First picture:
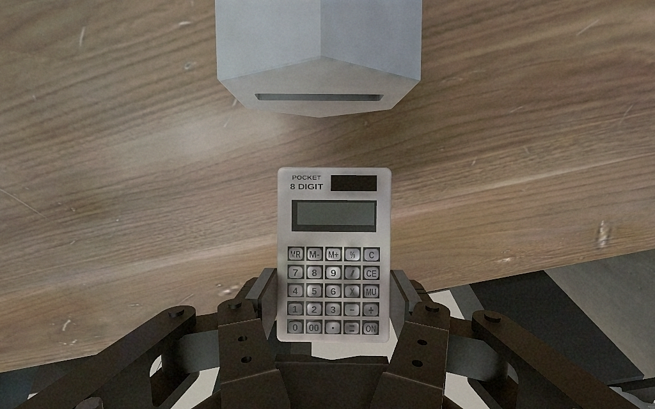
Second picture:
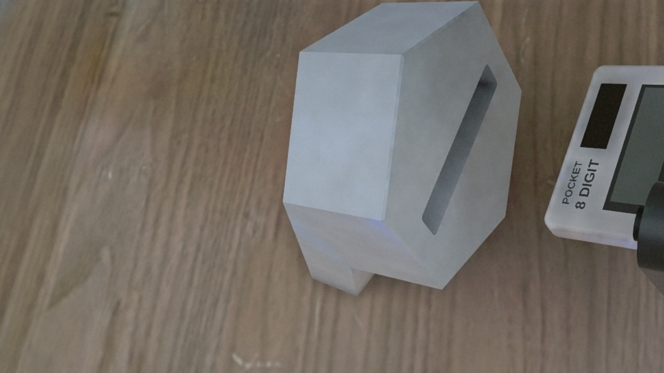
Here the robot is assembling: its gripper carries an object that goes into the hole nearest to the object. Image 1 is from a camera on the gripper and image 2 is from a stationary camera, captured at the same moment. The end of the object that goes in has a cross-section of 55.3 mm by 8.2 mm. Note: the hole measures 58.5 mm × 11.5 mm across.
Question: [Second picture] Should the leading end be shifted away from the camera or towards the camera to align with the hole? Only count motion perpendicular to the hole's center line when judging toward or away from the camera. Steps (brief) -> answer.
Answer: The second picture: leading end at [573, 148], hole at [461, 147]
The first picture: leading end at [334, 167], hole at [319, 97]
Let g be the gap along the axis, d the offset away from the second picture's camera, and s the offset downward in the second picture
s ≈ -3.4 mm
In the second picture it looks 32.5 mm out along the axis: 0.88 g + 0.47 d = 32.5
In the first picture it looks 7.1 mm across the axis (right is positive): 0.51 d - 0.86 s = 7.1
Solving: g = 32.6 mm, d = 8.2 mm
Answer: Towards
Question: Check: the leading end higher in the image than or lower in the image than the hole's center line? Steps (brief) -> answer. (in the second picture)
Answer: Leading end at [573, 148], hole at [461, 147]
Gap along the axis ≈ 32.4 mm
Pushed straight in, it lands at [475, 138]
Its miss has a component of 10.6 px up in the image
Scale that way ≈ 3.14 px/mm
Offset = 10.6 / 3.14 = 3.4 mm
Answer: Higher
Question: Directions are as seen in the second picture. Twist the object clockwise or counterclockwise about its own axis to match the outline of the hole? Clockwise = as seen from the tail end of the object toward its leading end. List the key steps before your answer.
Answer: Across its leading end, its midline runs from [545, 229] to [598, 72]
Matched to the hole, that would run from [543, 227] to [600, 74]
So it's rolled about 3° counterclockwise
Answer: Clockwise
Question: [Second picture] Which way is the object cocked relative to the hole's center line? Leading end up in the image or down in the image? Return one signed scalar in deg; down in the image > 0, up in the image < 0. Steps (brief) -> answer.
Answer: Leading end at [573, 148]
20 mm back along its center line: [641, 153]
If it were straight, that would be at [642, 155]
The difference has a component of 1.7 px up in the image
At about 3.58 px/mm, that's 1.7 / 3.58 = 0.5 mm
Its tail end leans asin(0.5 / 20) = 1° that way, so its leading end points down in the image
Answer: 1
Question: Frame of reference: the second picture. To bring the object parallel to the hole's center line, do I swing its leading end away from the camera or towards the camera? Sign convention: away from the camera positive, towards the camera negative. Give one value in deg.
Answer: -4
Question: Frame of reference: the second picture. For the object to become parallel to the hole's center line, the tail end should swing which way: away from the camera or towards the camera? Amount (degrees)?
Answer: 4 degrees away
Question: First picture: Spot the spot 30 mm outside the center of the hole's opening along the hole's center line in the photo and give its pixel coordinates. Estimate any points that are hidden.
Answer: [319, 162]
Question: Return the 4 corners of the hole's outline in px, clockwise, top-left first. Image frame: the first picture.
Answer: [253, 93], [384, 94], [379, 101], [258, 100]
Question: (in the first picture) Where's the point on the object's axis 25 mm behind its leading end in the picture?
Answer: [333, 218]
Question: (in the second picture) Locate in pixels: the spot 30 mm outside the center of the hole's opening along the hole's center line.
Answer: [553, 157]
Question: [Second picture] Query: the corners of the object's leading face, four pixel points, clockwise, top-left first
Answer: [595, 64], [602, 79], [550, 235], [540, 223]
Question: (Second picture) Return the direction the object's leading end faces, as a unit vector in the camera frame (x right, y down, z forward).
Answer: [-0.75, -0.11, 0.66]
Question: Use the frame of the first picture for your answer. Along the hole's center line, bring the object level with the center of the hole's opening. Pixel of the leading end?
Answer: [334, 100]
